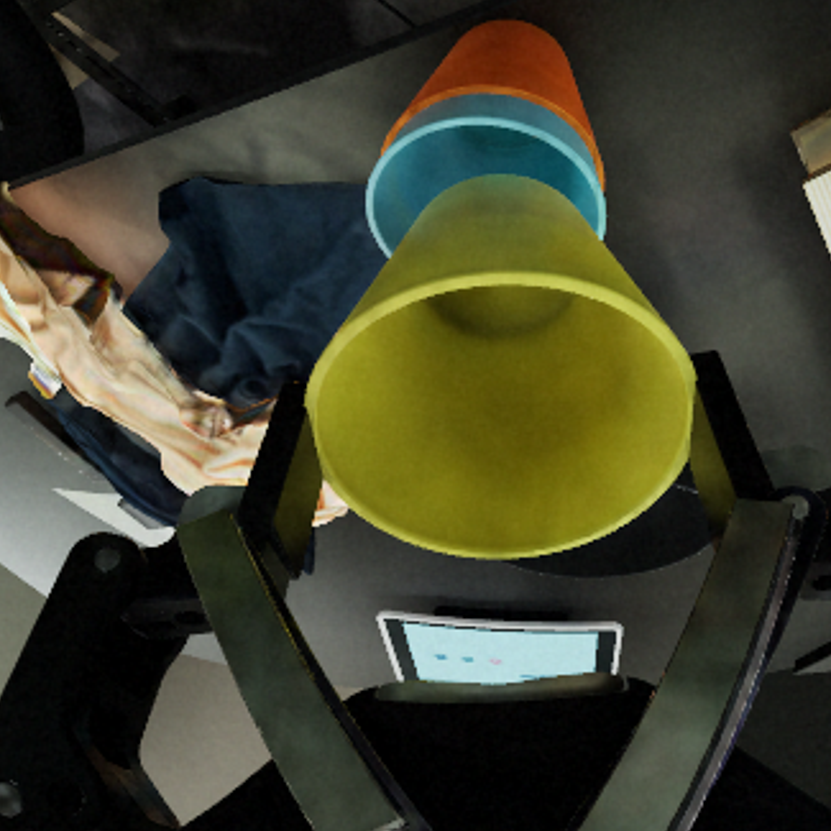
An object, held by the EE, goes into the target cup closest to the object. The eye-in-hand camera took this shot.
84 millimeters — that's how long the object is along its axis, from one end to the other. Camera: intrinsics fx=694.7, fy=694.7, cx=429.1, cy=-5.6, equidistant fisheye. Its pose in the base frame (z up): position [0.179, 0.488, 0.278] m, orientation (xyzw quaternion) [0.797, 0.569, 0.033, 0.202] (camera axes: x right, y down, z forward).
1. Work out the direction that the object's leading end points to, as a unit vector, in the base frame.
[0.23, -0.18, -0.96]
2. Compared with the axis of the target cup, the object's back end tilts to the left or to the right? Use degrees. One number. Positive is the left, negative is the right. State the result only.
-4
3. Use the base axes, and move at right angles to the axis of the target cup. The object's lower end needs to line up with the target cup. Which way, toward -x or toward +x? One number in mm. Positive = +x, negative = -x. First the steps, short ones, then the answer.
Move to the right ≈ -6.7 mm, along [0.42, 0.91, 0.00]
Move further from the camera ≈ 1.1 mm, along [0.91, -0.42, 0.00]
x: -6.7 × 0.42 + 1.1 × 0.91 = -1.8 mm
Final answer: -1.8
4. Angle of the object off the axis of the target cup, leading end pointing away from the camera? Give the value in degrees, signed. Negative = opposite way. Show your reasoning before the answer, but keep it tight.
If it were straight, the object would be seen about 43° from end-on
It's seen about 27° from end-on
Its back end leans 43 - 27 = 16° nearer to the camera, so its leading end points further from the camera
Final answer: +16
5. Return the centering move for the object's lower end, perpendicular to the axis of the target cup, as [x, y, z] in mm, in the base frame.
[-1.8, -6.6, 0.0]
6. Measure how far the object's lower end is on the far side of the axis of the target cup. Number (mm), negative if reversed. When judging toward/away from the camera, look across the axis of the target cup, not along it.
-1.1
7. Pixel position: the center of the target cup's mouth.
(483, 221)
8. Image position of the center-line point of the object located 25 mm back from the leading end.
(500, 298)
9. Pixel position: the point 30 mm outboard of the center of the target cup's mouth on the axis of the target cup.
(471, 285)
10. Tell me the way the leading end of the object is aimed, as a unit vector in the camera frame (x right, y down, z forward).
[0.08, -0.09, 0.99]
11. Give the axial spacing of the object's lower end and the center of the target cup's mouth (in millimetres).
17.3
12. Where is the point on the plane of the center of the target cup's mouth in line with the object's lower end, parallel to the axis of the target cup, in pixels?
(504, 221)
